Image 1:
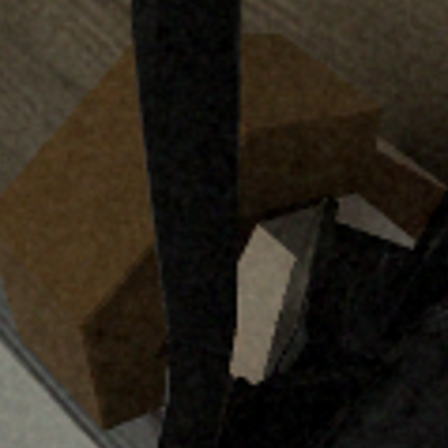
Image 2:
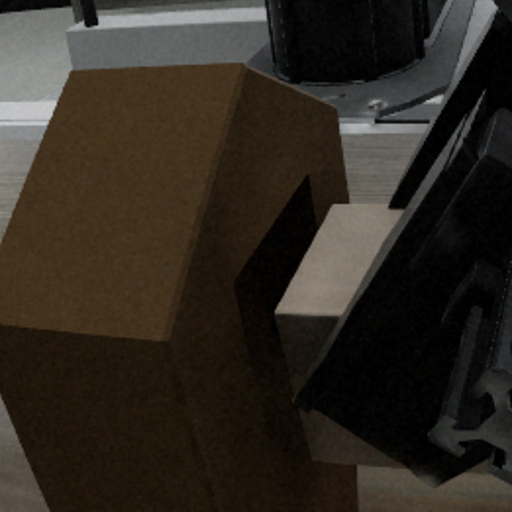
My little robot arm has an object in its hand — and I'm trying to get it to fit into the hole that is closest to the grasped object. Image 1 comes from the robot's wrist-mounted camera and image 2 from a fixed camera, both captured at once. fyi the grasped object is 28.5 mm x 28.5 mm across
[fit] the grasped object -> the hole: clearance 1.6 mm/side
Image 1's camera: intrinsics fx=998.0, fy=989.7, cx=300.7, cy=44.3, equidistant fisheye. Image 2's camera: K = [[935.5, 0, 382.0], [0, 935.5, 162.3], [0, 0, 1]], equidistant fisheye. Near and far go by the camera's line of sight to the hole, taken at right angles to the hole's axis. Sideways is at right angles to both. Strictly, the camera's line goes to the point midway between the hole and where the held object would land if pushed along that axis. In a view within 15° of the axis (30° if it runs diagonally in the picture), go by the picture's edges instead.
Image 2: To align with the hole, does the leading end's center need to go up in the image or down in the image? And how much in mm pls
2.0 mm up

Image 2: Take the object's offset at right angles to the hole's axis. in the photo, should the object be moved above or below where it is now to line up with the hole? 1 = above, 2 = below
1

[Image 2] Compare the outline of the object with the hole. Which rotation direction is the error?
Counterclockwise

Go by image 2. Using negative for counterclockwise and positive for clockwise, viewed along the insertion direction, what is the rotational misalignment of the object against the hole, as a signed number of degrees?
-3°

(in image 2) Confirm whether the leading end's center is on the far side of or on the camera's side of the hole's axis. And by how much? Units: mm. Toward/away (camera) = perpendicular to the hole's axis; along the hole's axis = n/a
5.4 mm to the far side

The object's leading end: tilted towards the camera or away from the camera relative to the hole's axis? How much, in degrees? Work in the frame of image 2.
1° away

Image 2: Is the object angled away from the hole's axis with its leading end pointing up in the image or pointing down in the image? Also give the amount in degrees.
0°
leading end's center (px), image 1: (279, 266)
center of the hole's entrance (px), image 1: (244, 275)
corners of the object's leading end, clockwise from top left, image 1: (256, 223), (356, 191), (297, 302), (198, 343)
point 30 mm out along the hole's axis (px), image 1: (366, 382)
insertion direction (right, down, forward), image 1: [-0.71, -0.52, 0.48]
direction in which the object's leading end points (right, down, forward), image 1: [-0.69, -0.53, 0.49]
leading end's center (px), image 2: (321, 330)
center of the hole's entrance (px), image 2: (291, 315)
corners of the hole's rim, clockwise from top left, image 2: (308, 172), (335, 340), (275, 466), (232, 282)
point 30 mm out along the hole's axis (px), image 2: (493, 325)
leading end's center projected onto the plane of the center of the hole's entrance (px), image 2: (303, 329)
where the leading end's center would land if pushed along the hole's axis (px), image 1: (267, 256)
